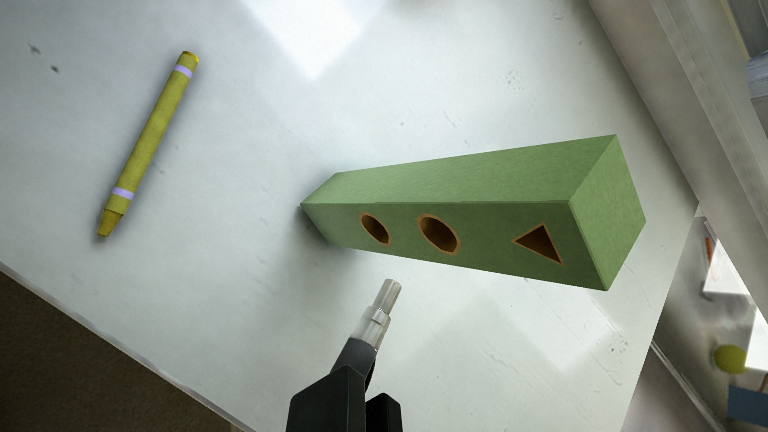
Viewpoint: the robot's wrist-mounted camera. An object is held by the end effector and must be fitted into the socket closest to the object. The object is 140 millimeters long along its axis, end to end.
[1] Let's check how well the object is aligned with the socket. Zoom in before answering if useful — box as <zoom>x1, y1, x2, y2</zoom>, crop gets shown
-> <zoom>300, 180, 500, 380</zoom>
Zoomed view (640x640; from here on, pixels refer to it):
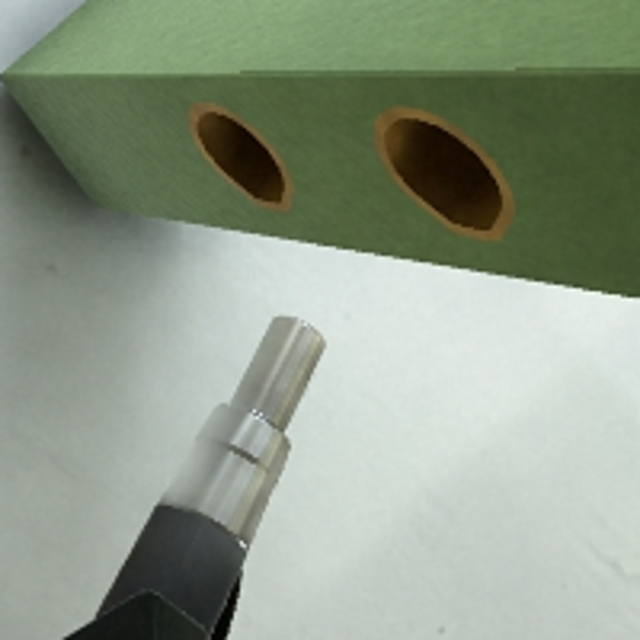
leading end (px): (299, 330)
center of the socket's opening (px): (443, 175)
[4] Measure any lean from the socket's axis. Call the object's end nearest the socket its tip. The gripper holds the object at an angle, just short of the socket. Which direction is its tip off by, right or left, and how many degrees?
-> Left, 14.2 degrees
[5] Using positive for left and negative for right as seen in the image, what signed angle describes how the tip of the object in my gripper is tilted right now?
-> 14.2°
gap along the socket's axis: 23.5 mm
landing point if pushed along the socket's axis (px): (433, 179)
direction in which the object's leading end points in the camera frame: [0.43, -0.77, 0.48]
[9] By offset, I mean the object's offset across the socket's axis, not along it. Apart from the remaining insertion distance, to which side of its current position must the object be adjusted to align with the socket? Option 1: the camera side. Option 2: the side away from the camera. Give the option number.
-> 1
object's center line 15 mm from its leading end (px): (235, 461)
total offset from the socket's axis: 2.2 mm
